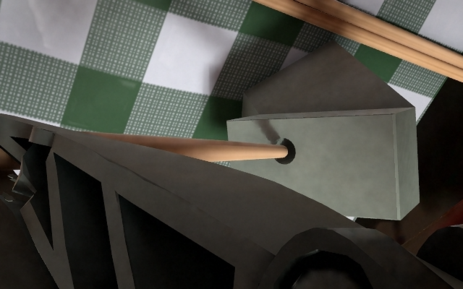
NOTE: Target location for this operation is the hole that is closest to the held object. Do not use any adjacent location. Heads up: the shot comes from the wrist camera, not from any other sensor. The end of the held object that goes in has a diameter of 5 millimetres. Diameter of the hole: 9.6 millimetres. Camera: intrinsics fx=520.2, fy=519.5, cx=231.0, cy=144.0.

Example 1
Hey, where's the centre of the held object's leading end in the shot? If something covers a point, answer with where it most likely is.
(283,151)
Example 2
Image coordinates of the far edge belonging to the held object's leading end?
(277,153)
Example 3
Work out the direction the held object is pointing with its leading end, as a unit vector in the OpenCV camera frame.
[0.44, 0.02, 0.90]
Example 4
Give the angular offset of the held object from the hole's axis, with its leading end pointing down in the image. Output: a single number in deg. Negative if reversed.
6
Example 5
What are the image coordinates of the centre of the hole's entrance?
(283,151)
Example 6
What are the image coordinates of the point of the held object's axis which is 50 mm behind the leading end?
(218,150)
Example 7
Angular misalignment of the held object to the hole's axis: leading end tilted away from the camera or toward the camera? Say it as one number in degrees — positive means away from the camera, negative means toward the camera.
10
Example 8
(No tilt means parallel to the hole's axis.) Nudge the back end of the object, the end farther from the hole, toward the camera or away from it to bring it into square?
Away from it
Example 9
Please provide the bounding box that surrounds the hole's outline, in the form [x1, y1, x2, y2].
[271, 138, 295, 164]
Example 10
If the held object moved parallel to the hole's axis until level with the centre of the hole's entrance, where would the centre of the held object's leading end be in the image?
(284,151)
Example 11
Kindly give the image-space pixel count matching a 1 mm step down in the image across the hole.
2.8
